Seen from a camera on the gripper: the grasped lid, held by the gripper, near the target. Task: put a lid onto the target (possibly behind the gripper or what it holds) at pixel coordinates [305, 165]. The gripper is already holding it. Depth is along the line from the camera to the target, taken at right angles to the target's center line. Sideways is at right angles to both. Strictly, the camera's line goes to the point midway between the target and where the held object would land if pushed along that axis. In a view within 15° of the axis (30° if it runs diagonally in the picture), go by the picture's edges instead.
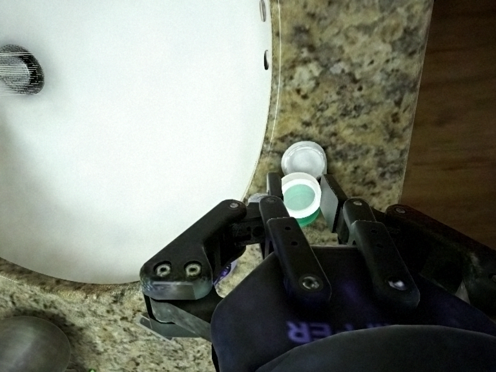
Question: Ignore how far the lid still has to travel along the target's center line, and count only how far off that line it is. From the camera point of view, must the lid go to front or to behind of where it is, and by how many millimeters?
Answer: To front, 13.5 mm
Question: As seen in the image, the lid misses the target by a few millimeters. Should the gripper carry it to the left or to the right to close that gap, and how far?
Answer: To the right, 12.1 mm
